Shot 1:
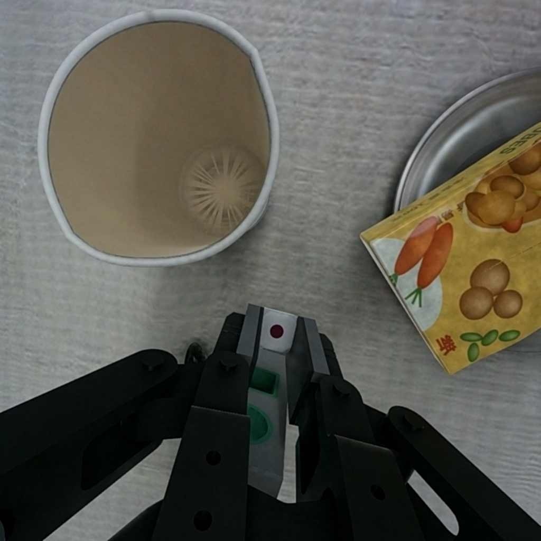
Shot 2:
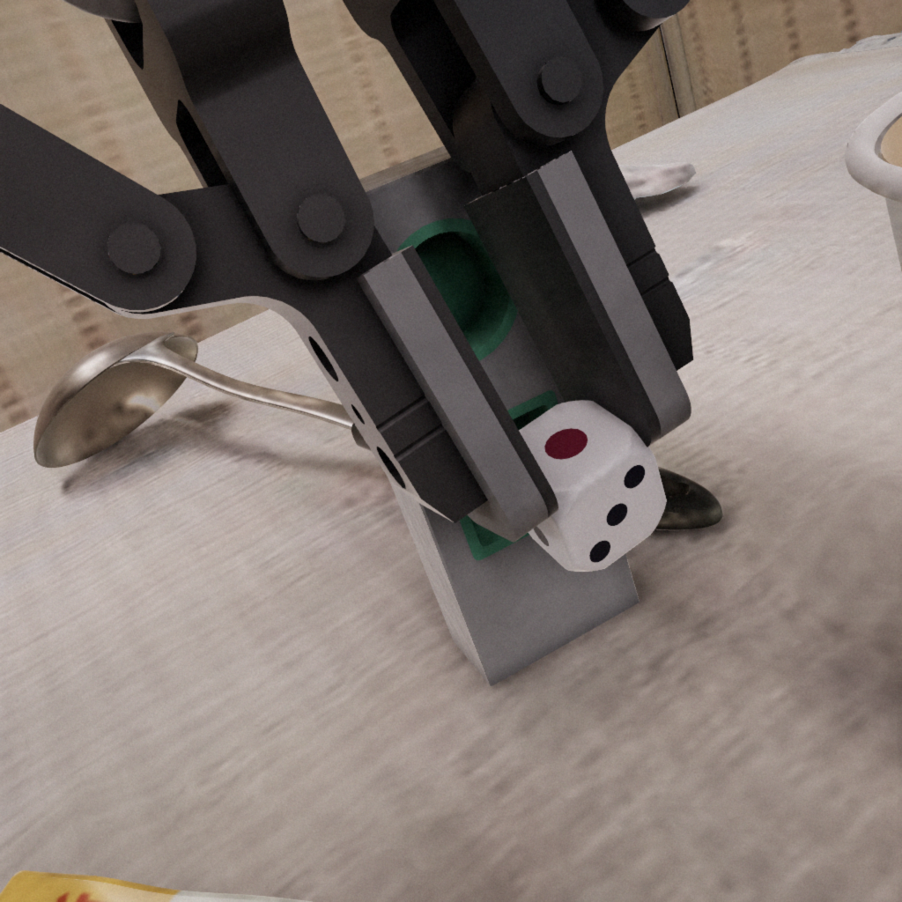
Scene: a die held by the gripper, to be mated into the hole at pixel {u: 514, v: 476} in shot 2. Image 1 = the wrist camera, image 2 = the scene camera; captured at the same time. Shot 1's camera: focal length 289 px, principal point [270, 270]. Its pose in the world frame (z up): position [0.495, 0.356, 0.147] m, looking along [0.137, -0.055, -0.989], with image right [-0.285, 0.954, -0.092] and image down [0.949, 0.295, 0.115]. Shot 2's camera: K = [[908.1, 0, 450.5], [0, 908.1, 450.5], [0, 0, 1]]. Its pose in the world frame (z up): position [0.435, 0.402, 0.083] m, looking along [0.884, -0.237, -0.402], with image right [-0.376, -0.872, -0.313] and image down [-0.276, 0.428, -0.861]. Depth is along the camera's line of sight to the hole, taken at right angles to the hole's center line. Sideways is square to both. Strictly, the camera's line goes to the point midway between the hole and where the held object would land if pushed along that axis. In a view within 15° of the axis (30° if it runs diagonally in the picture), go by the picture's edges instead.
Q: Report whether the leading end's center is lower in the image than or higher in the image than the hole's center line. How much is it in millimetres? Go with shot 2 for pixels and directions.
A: higher, 5.1 mm
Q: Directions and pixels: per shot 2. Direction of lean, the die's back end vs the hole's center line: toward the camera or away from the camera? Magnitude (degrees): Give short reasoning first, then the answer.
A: Leading end at [547, 458]
10 mm back along its center line: [589, 492]
If it were straight, that would be at [582, 480]
The difference has a component of 13.6 px away from the camera
At about 6.08 px/mm, that's 13.6 / 6.08 = 2.2 mm
Its back end leans asin(2.2 / 10) = 13° that way, so its leading end points toward the camera
So: away, 13 degrees
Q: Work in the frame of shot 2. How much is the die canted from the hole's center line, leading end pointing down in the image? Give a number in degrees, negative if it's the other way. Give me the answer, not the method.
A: -5
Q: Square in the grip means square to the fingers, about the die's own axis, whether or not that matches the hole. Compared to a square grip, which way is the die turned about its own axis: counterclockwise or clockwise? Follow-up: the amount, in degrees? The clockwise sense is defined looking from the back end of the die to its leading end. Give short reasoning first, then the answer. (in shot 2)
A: Across its leading end, its midline runs from [502, 490] to [590, 428]
Square in the fingers, that would run from [502, 489] to [591, 429]
So it's rolled about 1° counterclockwise
So: counterclockwise, 1 degree
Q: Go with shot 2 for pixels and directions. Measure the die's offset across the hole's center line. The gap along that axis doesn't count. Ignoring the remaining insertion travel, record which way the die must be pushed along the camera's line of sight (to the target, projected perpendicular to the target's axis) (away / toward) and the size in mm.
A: Away, 10.7 mm
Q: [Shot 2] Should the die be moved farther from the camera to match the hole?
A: Yes
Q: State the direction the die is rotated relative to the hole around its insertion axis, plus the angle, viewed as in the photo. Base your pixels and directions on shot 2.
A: counterclockwise, 8°
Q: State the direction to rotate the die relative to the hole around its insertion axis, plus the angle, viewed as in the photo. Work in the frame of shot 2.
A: clockwise, 8°
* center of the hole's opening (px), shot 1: [255, 378]
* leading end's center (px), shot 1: [270, 347]
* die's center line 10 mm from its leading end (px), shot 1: [275, 324]
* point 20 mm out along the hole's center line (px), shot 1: [267, 340]
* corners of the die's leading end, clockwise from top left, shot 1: [251, 339], [284, 347], [290, 355], [253, 346]
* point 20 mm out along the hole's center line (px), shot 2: [571, 516]
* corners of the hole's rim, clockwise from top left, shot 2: [446, 451], [546, 402], [576, 499], [481, 548]
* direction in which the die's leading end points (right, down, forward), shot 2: [-0.49, -0.45, 0.75]
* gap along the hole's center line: 22.0 mm
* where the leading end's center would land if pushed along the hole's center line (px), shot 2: [484, 420]
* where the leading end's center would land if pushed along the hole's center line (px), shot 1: [256, 391]
